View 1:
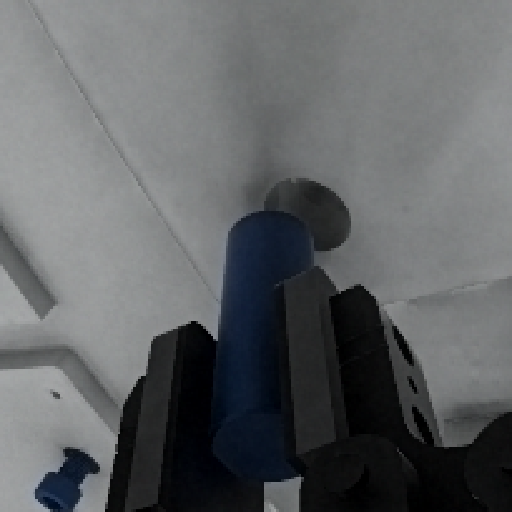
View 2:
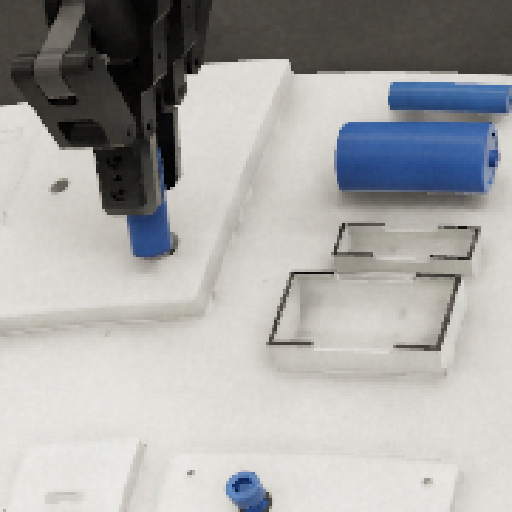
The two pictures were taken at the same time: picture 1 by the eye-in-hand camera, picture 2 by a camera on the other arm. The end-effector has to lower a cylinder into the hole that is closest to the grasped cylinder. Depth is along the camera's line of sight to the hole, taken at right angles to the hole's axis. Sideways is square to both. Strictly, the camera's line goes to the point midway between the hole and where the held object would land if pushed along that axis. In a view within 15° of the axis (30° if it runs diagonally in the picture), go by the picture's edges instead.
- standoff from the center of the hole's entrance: 5.9 mm
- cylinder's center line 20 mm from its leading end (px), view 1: x=269, y=313
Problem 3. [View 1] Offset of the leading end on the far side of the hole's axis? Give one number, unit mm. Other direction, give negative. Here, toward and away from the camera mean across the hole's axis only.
+5.4
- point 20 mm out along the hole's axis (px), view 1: x=268, y=285
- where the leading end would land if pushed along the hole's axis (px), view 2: x=156, y=257
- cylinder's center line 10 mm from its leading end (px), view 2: x=149, y=230
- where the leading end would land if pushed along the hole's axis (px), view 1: x=281, y=225
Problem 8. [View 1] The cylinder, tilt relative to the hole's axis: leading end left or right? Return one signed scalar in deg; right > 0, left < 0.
-17
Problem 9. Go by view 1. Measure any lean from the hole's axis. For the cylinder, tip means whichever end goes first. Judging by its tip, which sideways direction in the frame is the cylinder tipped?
Left
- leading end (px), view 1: x=270, y=244
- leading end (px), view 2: x=151, y=249
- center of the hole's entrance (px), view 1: x=306, y=216
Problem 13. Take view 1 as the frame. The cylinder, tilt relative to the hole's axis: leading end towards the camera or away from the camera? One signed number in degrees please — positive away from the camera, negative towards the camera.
+13
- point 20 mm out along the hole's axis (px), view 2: x=143, y=219
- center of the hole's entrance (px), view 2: x=159, y=246
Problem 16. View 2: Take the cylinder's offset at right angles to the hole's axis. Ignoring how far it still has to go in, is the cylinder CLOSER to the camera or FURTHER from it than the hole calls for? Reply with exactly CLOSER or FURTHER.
CLOSER
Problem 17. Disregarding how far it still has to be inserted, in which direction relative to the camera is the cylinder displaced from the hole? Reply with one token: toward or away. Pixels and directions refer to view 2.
toward
